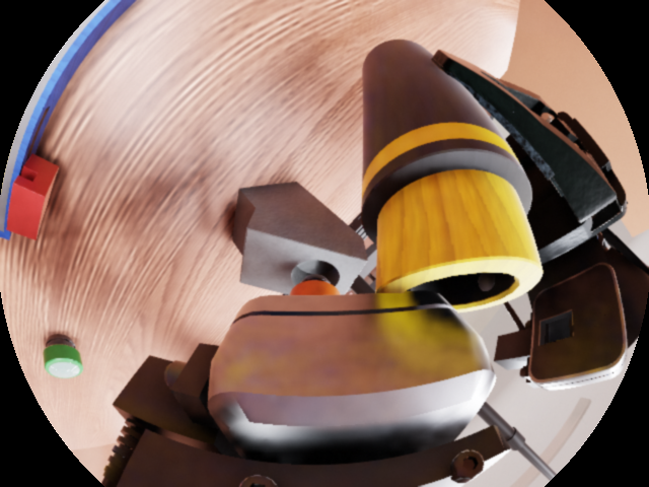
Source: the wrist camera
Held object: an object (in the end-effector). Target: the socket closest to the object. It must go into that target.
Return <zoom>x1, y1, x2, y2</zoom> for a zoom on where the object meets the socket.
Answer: <zoom>260, 220, 370, 330</zoom>
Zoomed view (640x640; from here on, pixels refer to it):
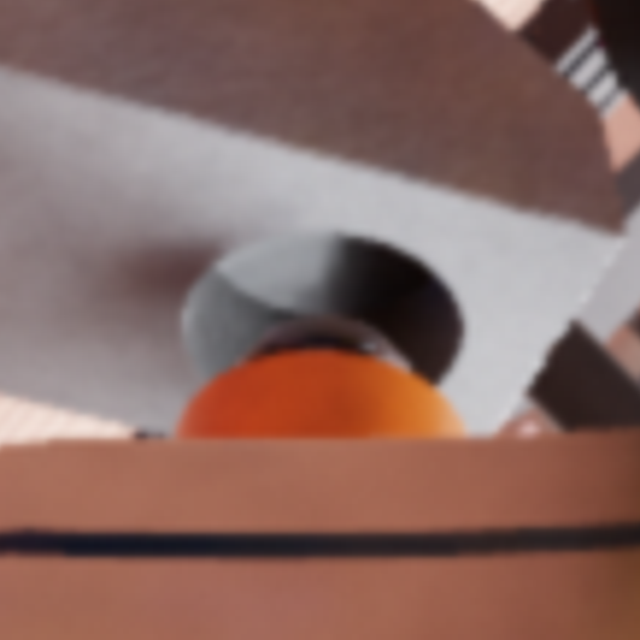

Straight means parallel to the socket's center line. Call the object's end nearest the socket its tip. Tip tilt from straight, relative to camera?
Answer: 6° away from the camera.

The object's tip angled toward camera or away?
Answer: away

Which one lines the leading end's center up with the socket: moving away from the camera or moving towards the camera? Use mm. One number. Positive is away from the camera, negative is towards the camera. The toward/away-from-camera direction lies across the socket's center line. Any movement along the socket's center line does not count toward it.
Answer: -0.1

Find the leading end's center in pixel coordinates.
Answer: (322, 372)

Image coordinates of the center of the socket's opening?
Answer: (322, 335)

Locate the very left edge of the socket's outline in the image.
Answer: (182, 329)

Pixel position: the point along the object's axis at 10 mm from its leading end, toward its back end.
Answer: (321, 435)

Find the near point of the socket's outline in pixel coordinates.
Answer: (326, 232)

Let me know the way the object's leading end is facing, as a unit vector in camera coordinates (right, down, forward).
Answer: [-0.02, -0.55, 0.84]

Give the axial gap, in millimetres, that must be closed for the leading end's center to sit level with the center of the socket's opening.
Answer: 5.7 mm

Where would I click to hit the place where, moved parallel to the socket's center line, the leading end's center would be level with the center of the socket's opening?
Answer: (323, 335)

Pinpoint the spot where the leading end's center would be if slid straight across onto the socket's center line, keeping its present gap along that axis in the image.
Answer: (321, 372)
